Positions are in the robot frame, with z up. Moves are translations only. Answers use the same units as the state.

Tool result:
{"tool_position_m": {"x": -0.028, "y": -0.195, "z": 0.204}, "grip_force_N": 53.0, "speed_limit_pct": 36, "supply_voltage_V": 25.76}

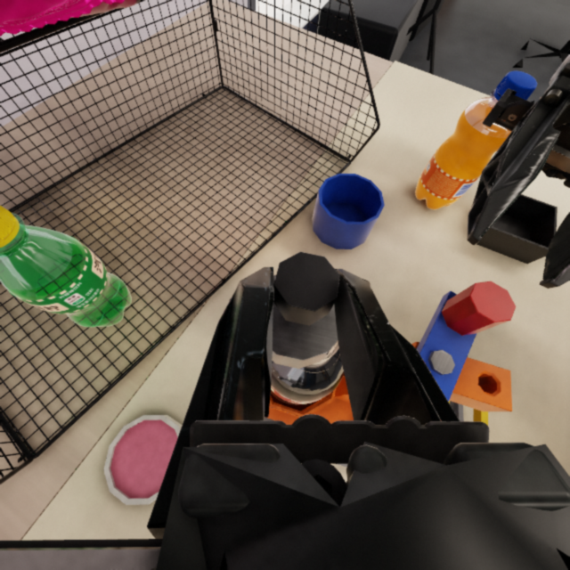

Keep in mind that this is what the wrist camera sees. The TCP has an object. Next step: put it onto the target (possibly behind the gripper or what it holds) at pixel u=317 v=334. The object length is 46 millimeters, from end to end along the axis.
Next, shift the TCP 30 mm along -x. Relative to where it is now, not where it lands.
{"x": -0.030, "y": 0.000, "z": 0.000}
